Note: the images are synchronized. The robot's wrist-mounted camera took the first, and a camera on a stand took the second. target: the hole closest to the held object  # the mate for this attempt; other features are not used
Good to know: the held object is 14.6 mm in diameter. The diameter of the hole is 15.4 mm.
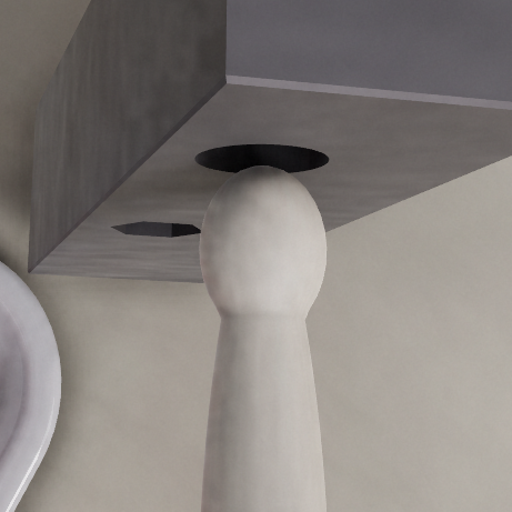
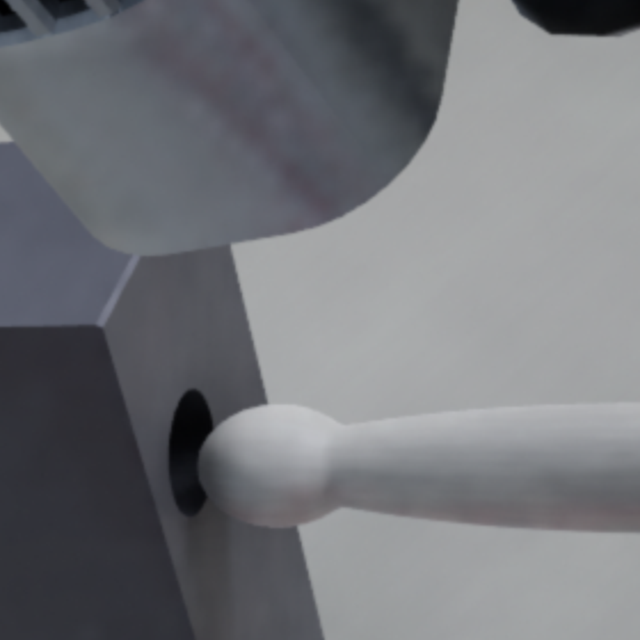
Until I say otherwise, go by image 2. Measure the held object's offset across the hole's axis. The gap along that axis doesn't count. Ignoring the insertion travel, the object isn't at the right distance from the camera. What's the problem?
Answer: It's too far from the camera.

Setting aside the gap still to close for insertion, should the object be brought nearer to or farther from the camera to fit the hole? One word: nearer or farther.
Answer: nearer

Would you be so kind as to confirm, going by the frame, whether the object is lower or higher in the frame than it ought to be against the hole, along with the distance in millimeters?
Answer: Lower, 1.5 mm

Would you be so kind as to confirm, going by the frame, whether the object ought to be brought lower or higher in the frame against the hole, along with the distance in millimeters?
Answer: Higher, 1.5 mm
